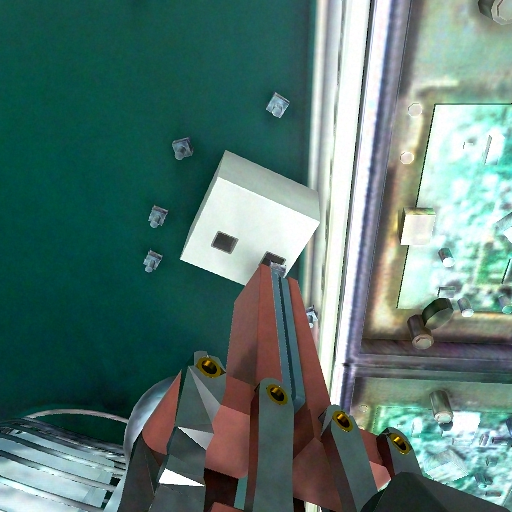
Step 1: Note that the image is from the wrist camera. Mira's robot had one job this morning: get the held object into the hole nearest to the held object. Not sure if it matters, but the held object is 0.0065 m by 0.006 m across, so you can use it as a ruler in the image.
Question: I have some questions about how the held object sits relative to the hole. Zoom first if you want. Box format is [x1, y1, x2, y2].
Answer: [250, 200, 350, 300]
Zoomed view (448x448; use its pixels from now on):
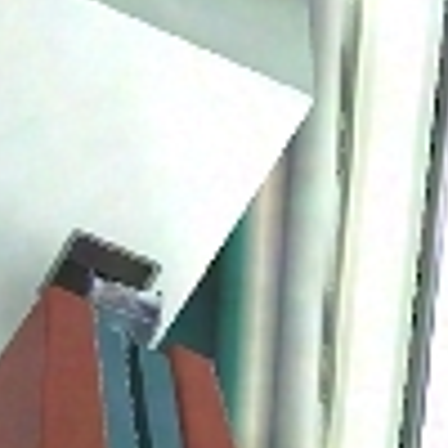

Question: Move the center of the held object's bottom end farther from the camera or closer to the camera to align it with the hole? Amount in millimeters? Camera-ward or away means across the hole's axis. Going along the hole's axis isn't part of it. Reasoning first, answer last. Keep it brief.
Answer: Leading end at (116, 300), hole at (99, 280)
Gap along the axis ≈ 3.3 mm
Pushed straight in, it lands at (117, 278)
Its miss has a component of 3.0 px closer to the camera
Scale that way ≈ 9.26 px/mm
Offset = 3.0 / 9.26 = 0.3 mm
Answer: Farther, 0.3 mm

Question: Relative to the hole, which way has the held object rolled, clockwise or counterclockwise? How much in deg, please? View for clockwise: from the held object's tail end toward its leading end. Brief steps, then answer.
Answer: Across its leading end, its midline runs from (80, 289) to (151, 312)
Matched to the hole, that would run from (81, 286) to (149, 314)
So it's rolled about 5° counterclockwise
Answer: Counterclockwise, 5°

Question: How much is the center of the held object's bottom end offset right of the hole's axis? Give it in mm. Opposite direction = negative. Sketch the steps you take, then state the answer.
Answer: Leading end at (116, 300), hole at (99, 280)
Gap along the axis ≈ 3.3 mm
Pushed straight in, it lands at (117, 278)
Its miss has a component of 17.9 px right
Scale that way ≈ 11.47 px/mm
Offset = 17.9 / 11.47 = 1.6 mm
Answer: 1.6

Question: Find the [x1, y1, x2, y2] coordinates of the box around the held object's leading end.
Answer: [70, 267, 162, 333]

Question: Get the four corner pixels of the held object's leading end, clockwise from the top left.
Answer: (91, 267), (162, 290), (140, 333), (70, 311)

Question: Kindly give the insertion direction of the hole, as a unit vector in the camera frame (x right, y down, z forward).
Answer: [0.07, -0.58, 0.81]

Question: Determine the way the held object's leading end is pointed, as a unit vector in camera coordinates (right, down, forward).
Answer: [0.08, -0.62, 0.78]
